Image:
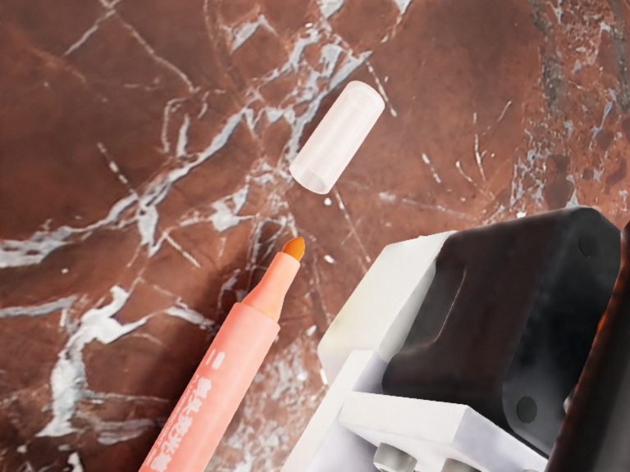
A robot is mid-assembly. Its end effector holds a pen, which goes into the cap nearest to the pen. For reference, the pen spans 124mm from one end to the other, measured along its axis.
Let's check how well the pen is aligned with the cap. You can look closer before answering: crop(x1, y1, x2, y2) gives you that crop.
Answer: crop(240, 110, 430, 300)
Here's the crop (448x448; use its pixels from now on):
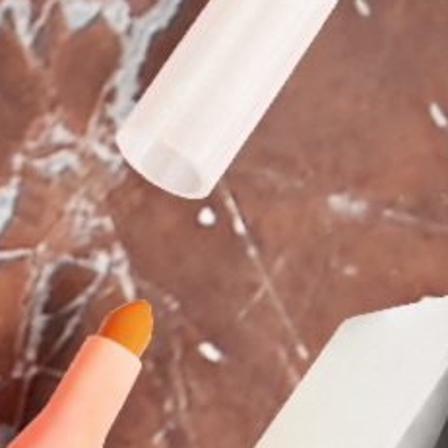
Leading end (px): (141, 304)
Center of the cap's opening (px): (162, 164)
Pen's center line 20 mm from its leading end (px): (65, 440)
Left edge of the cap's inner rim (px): (126, 139)
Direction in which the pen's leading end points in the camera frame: [0.45, -0.83, 0.33]
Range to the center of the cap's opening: 21.8 cm
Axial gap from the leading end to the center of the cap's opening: 1.88 cm
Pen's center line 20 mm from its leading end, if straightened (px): (55, 434)
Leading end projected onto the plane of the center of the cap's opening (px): (216, 190)
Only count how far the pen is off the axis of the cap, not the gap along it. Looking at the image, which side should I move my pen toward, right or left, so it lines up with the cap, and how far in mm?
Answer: Left, 7.7 mm
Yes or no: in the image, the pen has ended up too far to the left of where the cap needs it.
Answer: No
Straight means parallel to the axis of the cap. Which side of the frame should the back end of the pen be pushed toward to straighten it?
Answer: Left
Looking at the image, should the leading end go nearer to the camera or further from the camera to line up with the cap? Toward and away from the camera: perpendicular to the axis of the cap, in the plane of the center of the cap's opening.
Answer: Further
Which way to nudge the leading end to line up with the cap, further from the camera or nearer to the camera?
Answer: Further
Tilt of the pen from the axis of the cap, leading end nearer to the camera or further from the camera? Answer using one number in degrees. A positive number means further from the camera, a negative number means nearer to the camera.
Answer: -1
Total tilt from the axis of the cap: 4°
